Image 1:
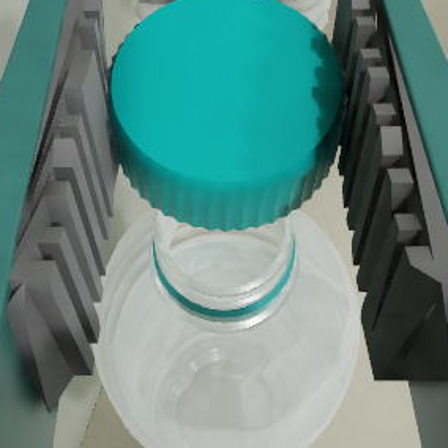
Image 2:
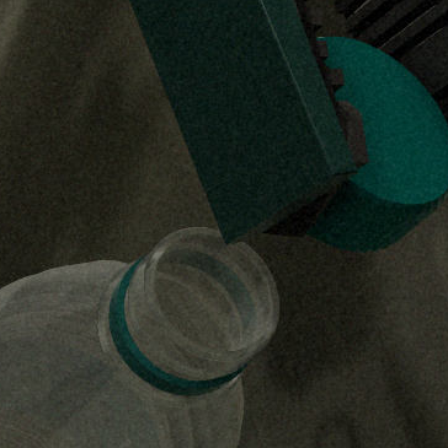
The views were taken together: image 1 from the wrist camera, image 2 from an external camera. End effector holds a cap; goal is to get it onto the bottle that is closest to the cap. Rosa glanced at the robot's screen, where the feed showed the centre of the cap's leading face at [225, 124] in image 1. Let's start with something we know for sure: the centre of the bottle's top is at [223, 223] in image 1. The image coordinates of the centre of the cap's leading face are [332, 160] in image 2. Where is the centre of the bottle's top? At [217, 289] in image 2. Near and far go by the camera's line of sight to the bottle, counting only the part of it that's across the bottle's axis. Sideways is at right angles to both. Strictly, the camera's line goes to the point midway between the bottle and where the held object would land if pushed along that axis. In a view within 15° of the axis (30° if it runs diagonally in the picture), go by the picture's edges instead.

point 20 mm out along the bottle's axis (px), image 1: [222, 180]
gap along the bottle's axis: 42.3 mm
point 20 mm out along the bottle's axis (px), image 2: [269, 238]
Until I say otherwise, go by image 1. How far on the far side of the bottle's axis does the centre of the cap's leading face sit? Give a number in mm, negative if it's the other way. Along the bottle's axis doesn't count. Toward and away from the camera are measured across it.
-1.8
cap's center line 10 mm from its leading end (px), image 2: [370, 124]
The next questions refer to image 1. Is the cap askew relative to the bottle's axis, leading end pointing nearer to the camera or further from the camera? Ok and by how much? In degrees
nearer, 1°
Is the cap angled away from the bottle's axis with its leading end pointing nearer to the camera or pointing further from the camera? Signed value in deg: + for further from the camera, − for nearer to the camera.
-1
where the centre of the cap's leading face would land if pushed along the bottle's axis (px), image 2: [211, 281]
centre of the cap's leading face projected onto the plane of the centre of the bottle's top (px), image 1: [226, 232]
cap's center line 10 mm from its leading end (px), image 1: [225, 85]
